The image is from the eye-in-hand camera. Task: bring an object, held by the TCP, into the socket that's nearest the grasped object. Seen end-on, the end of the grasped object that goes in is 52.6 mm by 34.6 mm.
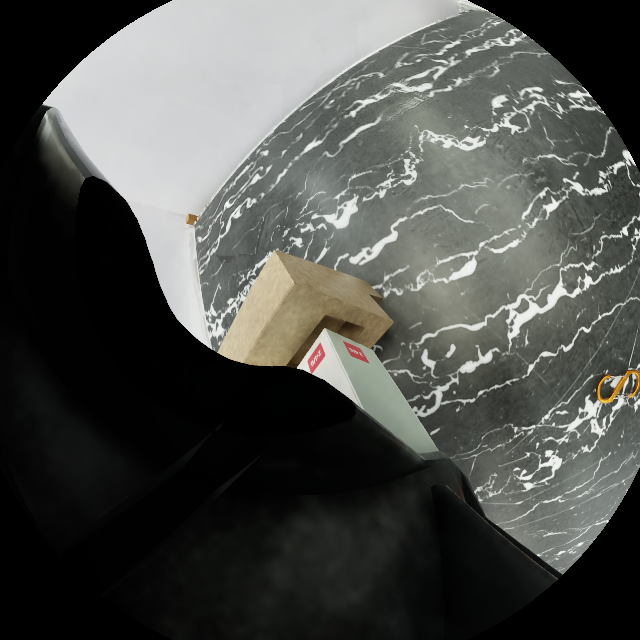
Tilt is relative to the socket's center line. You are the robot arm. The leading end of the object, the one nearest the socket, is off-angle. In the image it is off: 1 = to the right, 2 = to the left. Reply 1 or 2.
1
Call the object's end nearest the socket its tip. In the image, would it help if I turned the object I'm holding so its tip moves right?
No
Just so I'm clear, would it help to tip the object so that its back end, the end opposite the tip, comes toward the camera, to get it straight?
No
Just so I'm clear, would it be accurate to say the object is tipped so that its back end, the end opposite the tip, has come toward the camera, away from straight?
Yes
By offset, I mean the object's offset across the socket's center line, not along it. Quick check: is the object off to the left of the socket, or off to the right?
It's off to the left.
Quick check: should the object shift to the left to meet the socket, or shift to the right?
It should shift to the right.
